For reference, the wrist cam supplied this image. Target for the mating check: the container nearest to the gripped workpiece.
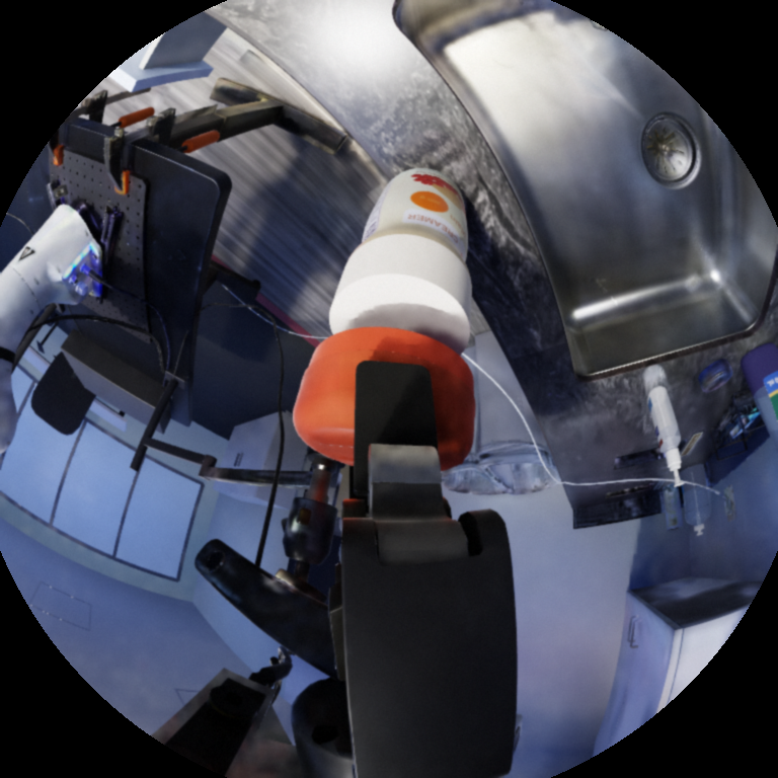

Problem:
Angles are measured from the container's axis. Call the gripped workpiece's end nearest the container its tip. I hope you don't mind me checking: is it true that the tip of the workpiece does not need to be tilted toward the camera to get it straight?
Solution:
Yes
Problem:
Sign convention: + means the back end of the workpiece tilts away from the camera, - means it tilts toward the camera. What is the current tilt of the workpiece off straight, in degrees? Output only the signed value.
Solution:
+4
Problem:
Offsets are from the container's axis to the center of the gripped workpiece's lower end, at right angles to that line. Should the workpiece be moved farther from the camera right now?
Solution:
No
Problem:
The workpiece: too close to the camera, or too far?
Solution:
Too far
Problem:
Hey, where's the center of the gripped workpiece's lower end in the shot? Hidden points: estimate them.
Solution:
(391, 380)
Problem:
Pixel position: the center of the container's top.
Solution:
(398, 333)
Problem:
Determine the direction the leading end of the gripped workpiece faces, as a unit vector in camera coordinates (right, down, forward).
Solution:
[0.15, -0.86, 0.48]
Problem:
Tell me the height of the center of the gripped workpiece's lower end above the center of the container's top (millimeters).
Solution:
20.5
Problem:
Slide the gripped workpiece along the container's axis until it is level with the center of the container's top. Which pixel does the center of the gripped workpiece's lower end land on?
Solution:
(397, 346)
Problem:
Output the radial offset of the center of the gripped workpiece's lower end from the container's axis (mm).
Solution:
9.3
